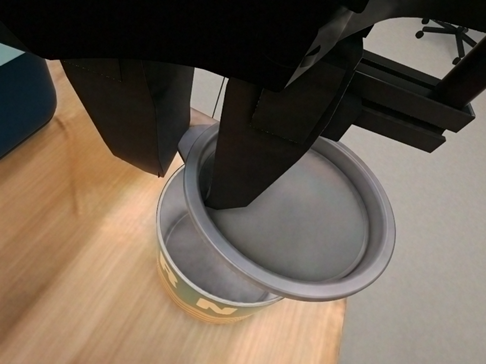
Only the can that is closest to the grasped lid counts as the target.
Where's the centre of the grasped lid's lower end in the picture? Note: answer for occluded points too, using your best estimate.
(284, 200)
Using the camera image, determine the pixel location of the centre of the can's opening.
(244, 215)
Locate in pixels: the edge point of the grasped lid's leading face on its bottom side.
(298, 292)
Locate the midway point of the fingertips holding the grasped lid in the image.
(195, 166)
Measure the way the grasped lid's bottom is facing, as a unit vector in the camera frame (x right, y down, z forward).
[-0.26, 0.61, 0.75]
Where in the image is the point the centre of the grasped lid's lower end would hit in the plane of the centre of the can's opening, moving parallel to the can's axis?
(266, 224)
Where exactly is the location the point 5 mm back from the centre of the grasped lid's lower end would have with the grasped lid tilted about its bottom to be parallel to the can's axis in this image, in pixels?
(290, 193)
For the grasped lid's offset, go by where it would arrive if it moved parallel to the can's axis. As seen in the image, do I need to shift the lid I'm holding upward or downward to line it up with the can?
upward
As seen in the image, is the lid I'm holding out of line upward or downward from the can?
downward
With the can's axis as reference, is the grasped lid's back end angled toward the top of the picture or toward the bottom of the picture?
up
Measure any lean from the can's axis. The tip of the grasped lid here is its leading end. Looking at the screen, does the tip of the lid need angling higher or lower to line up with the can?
Higher
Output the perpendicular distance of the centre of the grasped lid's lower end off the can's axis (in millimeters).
9.1
